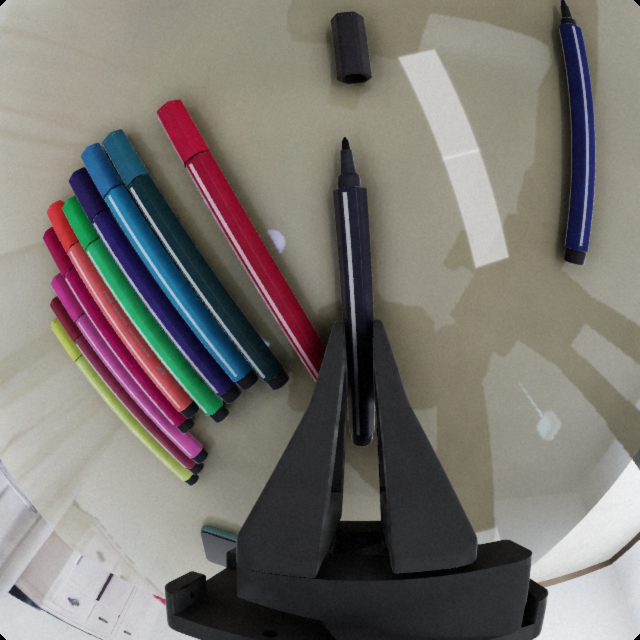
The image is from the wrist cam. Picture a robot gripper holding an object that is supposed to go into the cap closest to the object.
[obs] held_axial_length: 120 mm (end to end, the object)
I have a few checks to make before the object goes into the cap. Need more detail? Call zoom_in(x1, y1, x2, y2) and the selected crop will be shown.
zoom_in(210, 30, 430, 250)
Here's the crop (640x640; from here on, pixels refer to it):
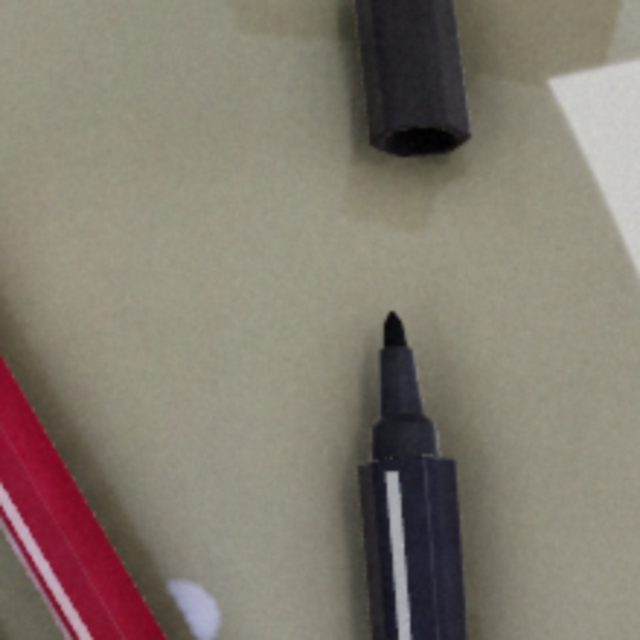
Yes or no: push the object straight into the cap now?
No. Move the object 5 mm right. Then push it straight in.
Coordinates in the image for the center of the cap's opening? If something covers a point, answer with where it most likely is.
(420, 141)
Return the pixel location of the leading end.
(391, 311)
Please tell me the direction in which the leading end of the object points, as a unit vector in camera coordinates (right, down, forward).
[-0.09, -0.93, -0.34]
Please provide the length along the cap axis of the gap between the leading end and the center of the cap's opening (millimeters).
21 mm
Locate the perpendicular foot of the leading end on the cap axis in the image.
(437, 309)
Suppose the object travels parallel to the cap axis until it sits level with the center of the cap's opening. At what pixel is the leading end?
(375, 143)
